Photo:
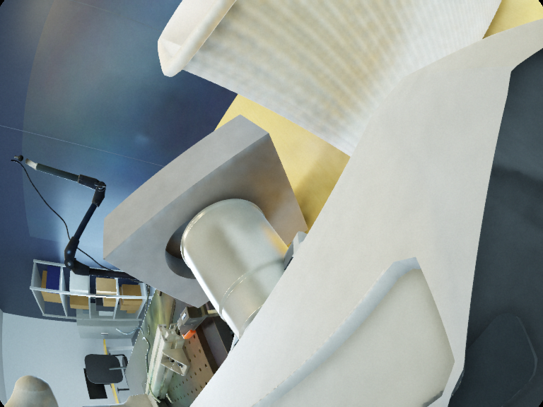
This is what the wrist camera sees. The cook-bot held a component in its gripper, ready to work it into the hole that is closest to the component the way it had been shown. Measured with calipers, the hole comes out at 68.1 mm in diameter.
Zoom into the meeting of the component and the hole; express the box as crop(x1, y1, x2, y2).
crop(100, 140, 320, 360)
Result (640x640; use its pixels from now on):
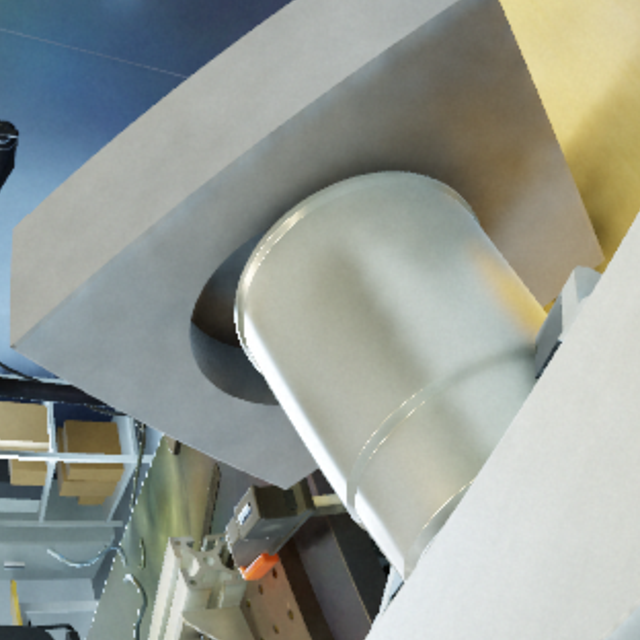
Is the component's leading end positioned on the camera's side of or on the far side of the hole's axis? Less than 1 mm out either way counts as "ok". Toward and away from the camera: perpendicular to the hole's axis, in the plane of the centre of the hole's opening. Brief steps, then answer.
Leading end at (365, 290), hole at (324, 316)
Gap along the axis ≈ 3.9 mm
Pushed straight in, it lands at (359, 280)
Its miss has a component of 16.9 px towards the camera
Scale that way ≈ 2.69 px/mm
Offset = 16.9 / 2.69 = 6.3 mm
=> camera's side
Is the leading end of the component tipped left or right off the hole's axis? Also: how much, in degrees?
left, 3°
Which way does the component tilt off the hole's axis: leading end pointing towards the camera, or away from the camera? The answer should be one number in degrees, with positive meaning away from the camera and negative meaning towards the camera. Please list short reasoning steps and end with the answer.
If it were straight, the component would be seen about 49° from end-on
It's seen about 44° from end-on
Its back end leans 49 - 44 = 5° towards the camera, so its leading end points away from the camera
=> +5
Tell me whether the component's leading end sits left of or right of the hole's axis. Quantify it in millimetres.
right, 11.8 mm
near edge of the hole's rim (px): (273, 225)
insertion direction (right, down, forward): [-0.50, -0.56, 0.66]
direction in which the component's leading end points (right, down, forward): [-0.53, -0.47, 0.71]
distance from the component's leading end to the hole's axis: 13.4 mm
